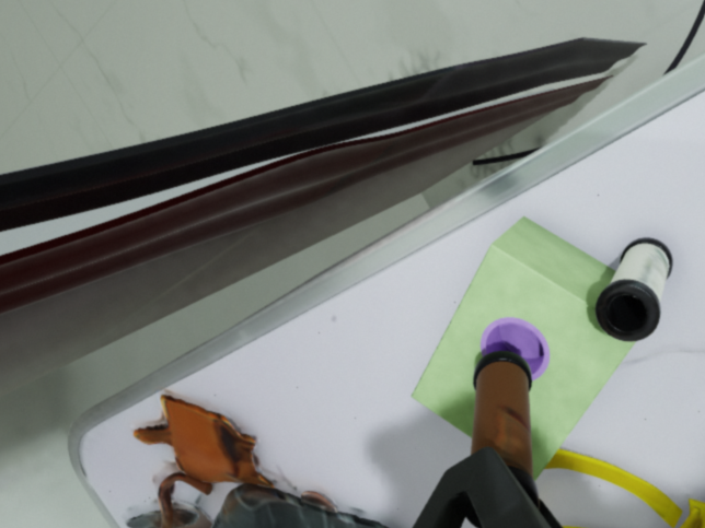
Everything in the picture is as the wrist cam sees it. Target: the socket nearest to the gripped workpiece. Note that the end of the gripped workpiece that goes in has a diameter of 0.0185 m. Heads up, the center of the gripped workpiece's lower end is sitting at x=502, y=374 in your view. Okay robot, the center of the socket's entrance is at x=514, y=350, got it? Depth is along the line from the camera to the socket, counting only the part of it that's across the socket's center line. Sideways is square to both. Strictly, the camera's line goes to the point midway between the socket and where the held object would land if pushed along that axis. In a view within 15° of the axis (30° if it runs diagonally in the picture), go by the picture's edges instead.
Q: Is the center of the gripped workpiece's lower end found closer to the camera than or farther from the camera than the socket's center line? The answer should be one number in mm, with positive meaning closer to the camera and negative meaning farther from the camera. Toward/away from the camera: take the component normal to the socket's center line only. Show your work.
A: Leading end at x=502, y=374, socket at x=514, y=350
Gap along the axis ≈ 19.0 mm
Pushed straight in, it lands at x=519, y=348
Its miss has a component of 4.7 px closer to the camera
Scale that way ≈ 2.42 px/mm
Offset = 4.7 / 2.42 = 1.9 mm
So: 1.9
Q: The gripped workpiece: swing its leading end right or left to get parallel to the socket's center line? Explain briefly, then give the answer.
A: Leading end at x=502, y=374
30 mm back along its center line: x=503, y=436
If it were straight, that would be at x=468, y=426
The difference has a component of 34.8 px right
At about 3.68 px/mm, that's 34.8 / 3.68 = 9.5 mm
Its back end leans asin(9.5 / 30) = 18° that way, so its leading end points left
So: Right
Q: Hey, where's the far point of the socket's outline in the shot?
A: x=500, y=371
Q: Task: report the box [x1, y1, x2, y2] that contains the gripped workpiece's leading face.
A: [473, 349, 531, 398]
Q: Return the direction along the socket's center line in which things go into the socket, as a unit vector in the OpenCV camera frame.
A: [0.36, -0.30, 0.88]
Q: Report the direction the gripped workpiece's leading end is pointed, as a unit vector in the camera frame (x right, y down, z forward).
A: [0.04, -0.38, 0.92]
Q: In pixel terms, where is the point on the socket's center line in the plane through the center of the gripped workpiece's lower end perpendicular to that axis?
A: x=496, y=376
